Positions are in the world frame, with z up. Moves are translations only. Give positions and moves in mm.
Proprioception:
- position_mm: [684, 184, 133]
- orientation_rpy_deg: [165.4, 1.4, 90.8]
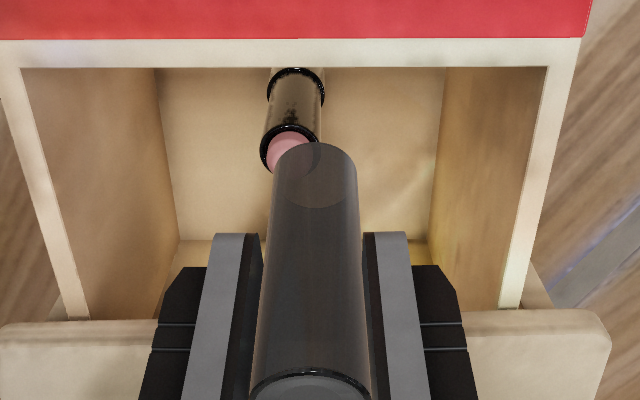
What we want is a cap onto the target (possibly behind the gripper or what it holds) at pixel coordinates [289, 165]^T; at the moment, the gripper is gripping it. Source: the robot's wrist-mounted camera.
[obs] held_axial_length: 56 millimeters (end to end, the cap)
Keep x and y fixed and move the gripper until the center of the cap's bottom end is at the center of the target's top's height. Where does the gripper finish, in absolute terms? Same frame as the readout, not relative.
[684, 184, 119]
